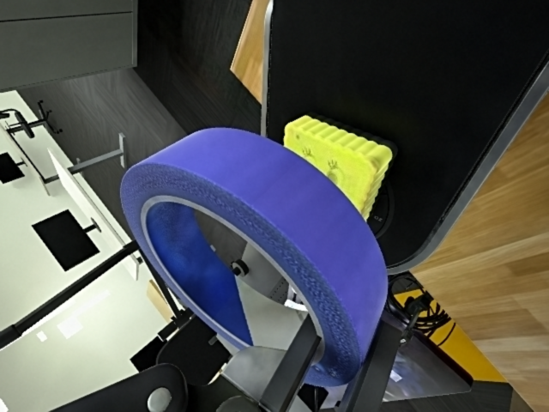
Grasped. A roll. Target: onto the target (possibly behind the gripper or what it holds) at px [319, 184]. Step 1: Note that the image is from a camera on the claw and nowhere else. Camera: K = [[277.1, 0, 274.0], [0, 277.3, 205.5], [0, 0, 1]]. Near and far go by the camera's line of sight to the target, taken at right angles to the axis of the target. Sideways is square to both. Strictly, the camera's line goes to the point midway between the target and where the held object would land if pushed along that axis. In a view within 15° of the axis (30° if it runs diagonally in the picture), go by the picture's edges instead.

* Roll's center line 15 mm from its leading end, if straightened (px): (233, 268)
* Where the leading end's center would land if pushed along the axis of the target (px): (321, 195)
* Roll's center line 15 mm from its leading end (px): (237, 271)
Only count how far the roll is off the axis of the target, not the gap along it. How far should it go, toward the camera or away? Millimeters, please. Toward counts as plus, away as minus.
+3.6 mm
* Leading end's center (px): (260, 246)
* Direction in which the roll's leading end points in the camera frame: [0.54, -0.56, 0.63]
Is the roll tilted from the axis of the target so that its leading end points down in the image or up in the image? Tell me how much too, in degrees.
7.8° up
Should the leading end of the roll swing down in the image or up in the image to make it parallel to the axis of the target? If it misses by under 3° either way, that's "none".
Down
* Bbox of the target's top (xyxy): [277, 120, 382, 243]
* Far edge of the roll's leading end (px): (222, 275)
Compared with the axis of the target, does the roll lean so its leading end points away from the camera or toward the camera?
Away
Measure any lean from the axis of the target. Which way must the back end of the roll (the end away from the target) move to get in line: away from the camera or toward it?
Away from the camera
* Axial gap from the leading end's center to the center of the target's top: 46.8 mm
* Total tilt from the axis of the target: 8.2°
